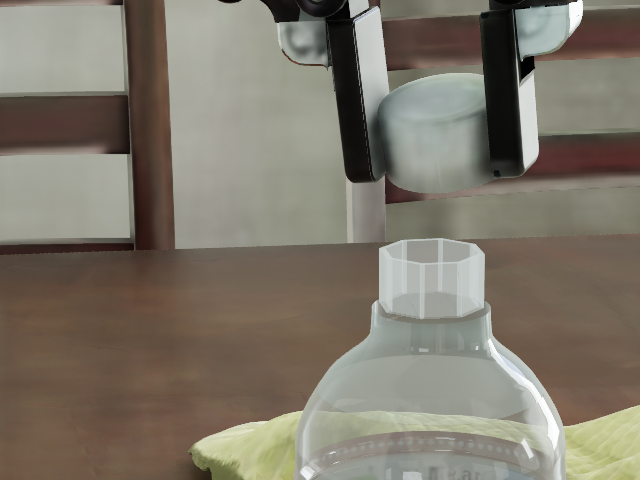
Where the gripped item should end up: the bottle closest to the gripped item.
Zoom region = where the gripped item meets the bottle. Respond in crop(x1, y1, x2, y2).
crop(310, 60, 590, 340)
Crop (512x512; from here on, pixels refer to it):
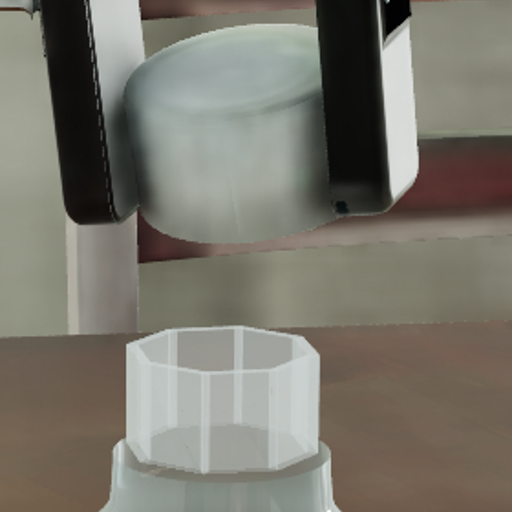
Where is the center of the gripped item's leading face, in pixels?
(258, 190)
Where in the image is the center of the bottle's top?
(222, 349)
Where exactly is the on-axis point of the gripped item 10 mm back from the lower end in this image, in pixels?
(247, 118)
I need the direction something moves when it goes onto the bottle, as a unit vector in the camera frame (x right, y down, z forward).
[0.00, 0.97, 0.25]
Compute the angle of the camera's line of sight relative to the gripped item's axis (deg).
65
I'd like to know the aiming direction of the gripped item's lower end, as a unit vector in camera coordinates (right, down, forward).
[0.17, 0.88, 0.44]
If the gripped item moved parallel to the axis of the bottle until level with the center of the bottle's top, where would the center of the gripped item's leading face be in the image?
(257, 355)
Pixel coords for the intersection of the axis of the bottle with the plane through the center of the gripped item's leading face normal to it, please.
(223, 185)
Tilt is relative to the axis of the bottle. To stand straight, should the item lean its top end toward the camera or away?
away
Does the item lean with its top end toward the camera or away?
toward
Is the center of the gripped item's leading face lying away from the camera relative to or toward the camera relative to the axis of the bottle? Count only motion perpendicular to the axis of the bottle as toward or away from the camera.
Toward
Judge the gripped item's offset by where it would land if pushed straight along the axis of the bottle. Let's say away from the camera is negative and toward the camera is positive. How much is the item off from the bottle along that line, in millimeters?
+2.7 mm
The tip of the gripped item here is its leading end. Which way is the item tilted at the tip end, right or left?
Right
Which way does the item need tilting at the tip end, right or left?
Left
